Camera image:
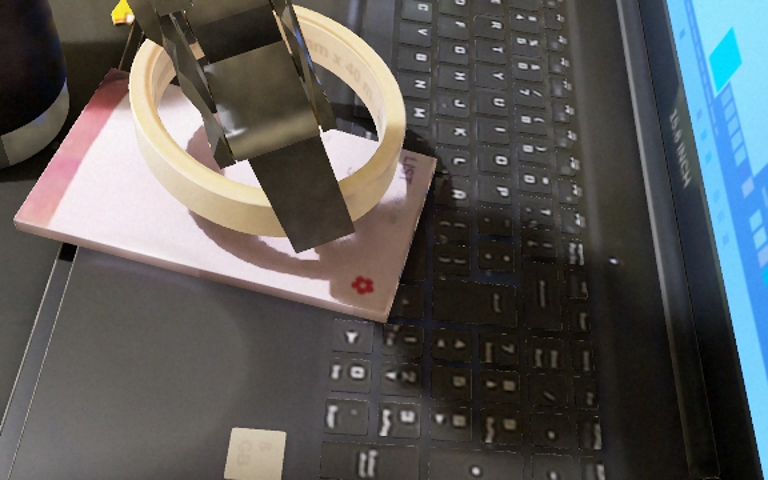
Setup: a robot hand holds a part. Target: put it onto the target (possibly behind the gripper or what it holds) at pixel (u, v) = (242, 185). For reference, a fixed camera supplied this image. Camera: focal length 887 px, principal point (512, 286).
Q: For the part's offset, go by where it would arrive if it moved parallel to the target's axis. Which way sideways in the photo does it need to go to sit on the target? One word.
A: left

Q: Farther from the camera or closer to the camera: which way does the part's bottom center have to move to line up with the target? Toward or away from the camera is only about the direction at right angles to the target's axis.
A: Closer

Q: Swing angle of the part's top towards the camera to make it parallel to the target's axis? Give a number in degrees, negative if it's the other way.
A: -5

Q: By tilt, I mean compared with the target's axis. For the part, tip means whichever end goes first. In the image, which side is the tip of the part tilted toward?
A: Left

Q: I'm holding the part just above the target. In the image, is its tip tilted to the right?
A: No
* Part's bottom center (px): (271, 130)
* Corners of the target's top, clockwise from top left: (110, 66), (438, 157), (389, 319), (8, 220)
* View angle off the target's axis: 40 degrees
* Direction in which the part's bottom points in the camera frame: [-0.26, 0.48, 0.84]
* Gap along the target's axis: 26 mm
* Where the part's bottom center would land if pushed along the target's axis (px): (271, 175)
